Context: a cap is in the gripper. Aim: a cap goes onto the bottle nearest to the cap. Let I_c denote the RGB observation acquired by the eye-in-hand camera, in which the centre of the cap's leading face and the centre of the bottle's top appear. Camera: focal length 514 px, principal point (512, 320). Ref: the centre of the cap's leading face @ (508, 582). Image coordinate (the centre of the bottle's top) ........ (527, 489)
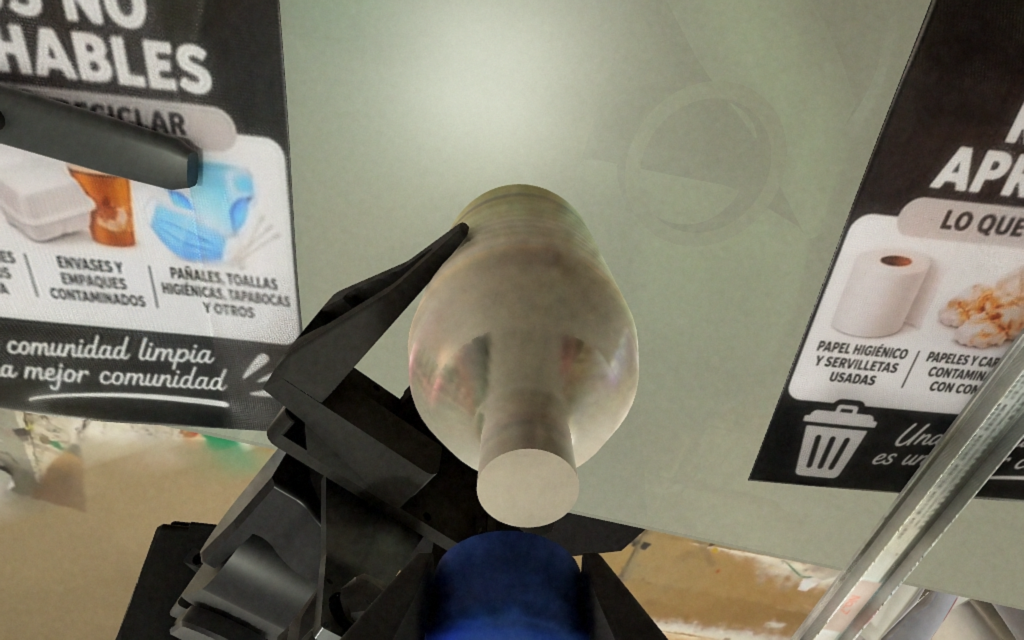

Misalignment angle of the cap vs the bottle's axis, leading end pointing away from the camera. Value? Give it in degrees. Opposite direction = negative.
-2
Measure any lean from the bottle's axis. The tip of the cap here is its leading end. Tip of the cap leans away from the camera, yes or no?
No
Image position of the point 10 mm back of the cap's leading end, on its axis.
(507, 633)
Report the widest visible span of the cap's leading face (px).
147 px
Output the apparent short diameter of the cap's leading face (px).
97 px
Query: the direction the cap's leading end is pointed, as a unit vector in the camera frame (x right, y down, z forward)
[0.00, -0.45, 0.89]
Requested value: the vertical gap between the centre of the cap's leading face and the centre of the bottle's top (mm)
25 mm
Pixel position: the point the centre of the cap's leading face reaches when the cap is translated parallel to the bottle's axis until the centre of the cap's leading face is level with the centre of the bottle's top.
(508, 490)
